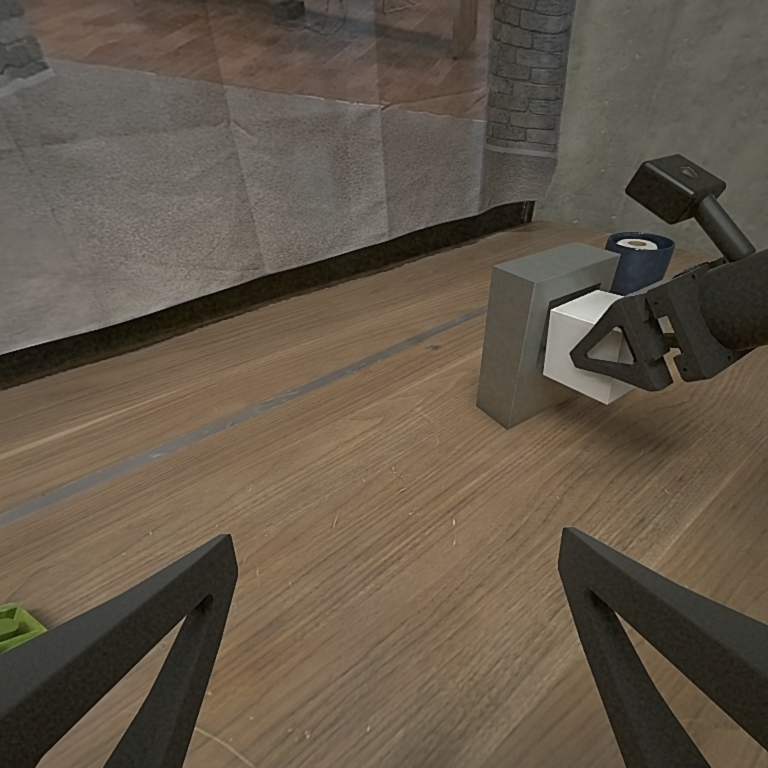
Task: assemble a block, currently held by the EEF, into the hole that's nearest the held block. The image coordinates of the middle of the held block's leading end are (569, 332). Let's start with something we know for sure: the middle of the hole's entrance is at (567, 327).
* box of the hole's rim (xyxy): [534, 282, 601, 370]
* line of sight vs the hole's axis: 61 deg
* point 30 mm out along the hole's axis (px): (595, 340)
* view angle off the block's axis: 60 deg
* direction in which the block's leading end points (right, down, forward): [-0.53, -0.40, 0.75]
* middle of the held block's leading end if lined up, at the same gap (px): (572, 329)
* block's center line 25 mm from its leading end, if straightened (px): (593, 343)
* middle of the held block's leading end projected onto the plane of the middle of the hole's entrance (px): (565, 330)
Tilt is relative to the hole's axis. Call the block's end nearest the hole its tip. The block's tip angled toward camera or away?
away
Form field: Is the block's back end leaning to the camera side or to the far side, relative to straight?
The back end leans 2° to the camera side.
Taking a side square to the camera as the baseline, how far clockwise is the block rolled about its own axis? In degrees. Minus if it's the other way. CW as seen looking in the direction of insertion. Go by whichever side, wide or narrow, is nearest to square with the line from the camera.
-30
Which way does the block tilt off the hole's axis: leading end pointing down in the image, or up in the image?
down
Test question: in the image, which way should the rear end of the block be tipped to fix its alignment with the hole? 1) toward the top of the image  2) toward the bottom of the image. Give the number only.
2
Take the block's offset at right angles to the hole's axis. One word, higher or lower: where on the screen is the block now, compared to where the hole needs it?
lower
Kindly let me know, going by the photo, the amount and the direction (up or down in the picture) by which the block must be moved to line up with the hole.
Up, 3.7 mm
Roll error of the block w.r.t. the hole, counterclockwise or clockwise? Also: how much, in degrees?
1 deg counterclockwise
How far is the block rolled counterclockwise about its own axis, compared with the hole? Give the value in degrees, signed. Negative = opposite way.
1
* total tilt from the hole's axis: 5 deg
